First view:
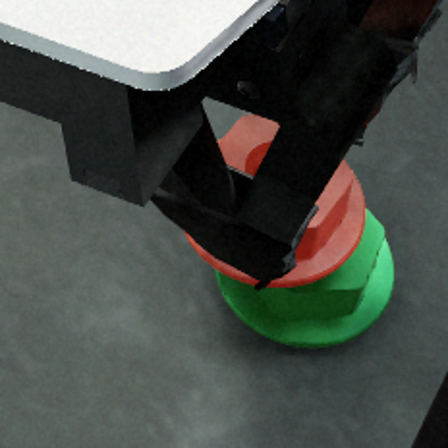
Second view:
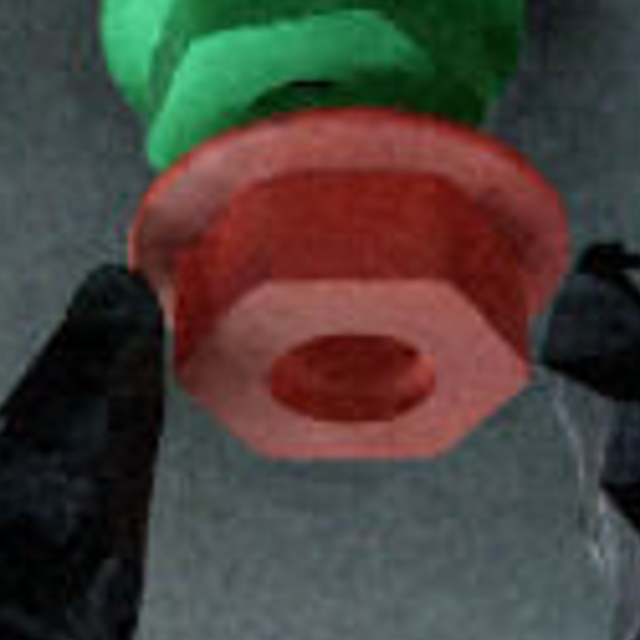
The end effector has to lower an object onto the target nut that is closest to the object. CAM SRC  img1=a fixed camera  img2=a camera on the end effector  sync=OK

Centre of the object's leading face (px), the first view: [271, 209]
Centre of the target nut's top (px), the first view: [315, 234]
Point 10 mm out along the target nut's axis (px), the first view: [325, 205]
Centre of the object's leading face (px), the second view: [349, 243]
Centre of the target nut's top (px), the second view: [316, 136]
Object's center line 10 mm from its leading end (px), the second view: [351, 348]
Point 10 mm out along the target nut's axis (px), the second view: [318, 235]
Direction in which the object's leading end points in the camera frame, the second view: [-0.01, -0.75, 0.66]
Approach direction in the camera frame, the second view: [-0.01, -0.71, 0.70]
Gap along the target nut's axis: 3.5 mm
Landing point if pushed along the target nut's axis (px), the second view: [347, 210]
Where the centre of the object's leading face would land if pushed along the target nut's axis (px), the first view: [268, 219]
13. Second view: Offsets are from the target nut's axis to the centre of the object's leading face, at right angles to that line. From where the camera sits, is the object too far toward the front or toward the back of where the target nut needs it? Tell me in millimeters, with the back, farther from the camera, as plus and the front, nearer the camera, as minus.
+8.7 mm
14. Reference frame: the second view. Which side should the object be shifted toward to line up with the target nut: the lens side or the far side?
the lens side
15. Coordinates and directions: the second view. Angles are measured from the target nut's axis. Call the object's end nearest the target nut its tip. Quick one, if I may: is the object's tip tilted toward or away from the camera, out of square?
Toward
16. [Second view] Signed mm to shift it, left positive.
2.3 mm
